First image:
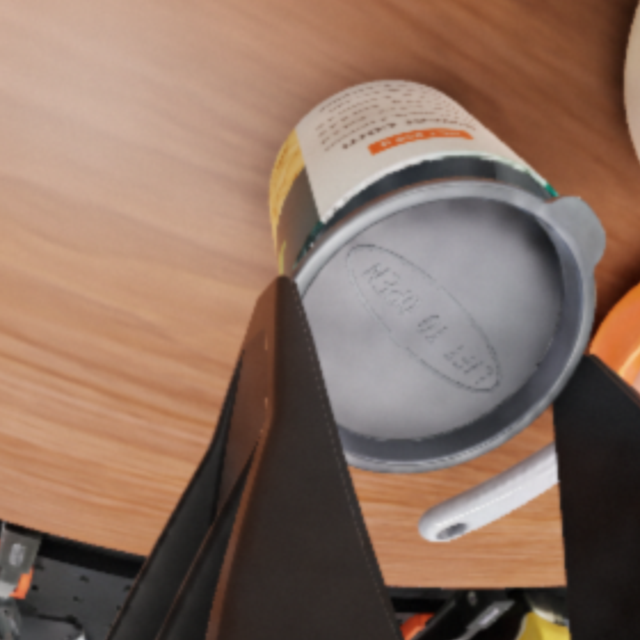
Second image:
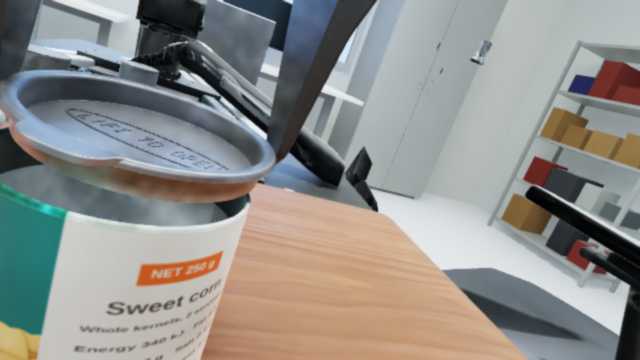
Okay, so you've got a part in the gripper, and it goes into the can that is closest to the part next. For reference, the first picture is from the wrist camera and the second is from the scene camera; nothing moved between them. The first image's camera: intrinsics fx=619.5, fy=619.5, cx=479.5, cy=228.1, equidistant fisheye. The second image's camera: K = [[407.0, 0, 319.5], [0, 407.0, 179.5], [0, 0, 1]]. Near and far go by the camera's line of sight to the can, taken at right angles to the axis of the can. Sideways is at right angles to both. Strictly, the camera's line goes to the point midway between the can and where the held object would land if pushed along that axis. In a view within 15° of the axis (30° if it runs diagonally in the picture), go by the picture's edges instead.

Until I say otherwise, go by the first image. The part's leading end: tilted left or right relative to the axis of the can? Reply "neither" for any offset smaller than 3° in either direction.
neither

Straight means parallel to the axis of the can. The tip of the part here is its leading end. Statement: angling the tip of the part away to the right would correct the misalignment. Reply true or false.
true

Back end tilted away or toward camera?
toward

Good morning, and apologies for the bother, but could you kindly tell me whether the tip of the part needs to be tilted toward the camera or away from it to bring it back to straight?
Toward
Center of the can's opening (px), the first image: [442, 300]
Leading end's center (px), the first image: [431, 325]
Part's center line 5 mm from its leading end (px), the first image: [439, 338]
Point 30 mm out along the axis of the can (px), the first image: [497, 394]
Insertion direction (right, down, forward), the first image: [-0.36, -0.44, 0.82]
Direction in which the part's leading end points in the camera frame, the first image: [-0.38, -0.39, 0.84]
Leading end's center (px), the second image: [148, 146]
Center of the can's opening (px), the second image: [132, 167]
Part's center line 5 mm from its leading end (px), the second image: [153, 129]
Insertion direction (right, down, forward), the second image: [-0.33, 0.91, 0.25]
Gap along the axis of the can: 5 mm
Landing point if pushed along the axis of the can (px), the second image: [144, 165]
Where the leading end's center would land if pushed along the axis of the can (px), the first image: [423, 310]
